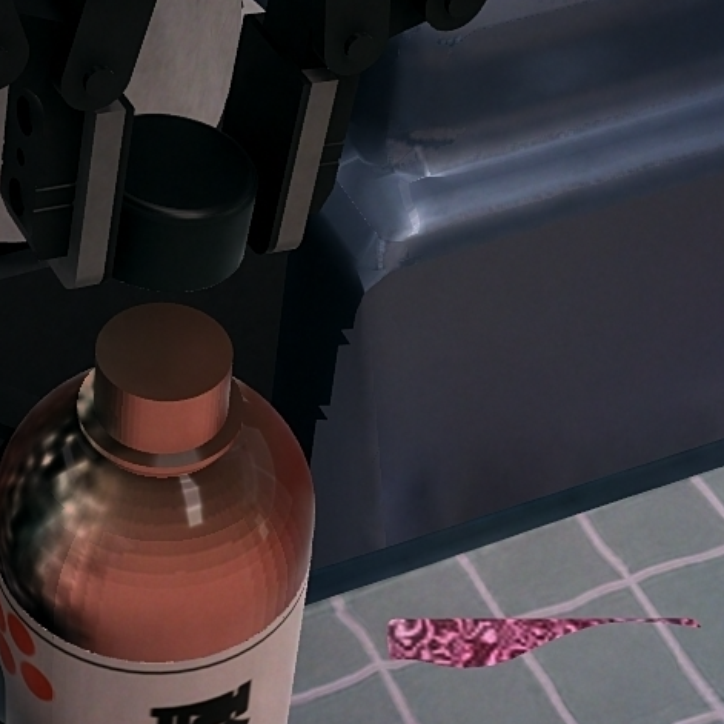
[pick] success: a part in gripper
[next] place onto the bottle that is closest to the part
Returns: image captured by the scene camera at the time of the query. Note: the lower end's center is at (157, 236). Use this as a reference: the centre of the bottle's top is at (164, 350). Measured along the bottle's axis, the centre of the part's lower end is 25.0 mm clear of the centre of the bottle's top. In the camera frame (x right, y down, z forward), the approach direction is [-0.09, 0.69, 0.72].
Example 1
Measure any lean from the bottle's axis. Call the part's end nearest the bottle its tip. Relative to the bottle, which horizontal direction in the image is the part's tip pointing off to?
Left
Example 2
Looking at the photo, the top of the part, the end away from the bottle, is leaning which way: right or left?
right
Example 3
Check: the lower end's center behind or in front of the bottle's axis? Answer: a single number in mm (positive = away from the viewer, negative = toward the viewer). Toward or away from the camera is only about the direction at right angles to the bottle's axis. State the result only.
+3.3
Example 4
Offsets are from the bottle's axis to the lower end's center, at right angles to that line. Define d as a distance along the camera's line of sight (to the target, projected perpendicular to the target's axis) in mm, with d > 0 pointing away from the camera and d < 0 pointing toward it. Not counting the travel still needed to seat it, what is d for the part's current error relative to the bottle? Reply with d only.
3.3
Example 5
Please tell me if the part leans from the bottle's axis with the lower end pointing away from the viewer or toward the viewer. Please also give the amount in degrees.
Toward, 5 degrees
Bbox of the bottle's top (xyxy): [95, 302, 233, 401]
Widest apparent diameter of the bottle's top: 138 px
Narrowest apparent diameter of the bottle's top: 98 px
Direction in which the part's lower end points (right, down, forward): [-0.20, 0.74, 0.64]
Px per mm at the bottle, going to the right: 5.5
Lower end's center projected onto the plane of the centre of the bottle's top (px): (152, 337)
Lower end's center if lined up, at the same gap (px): (170, 250)
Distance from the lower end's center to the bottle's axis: 4.1 mm
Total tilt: 8 degrees
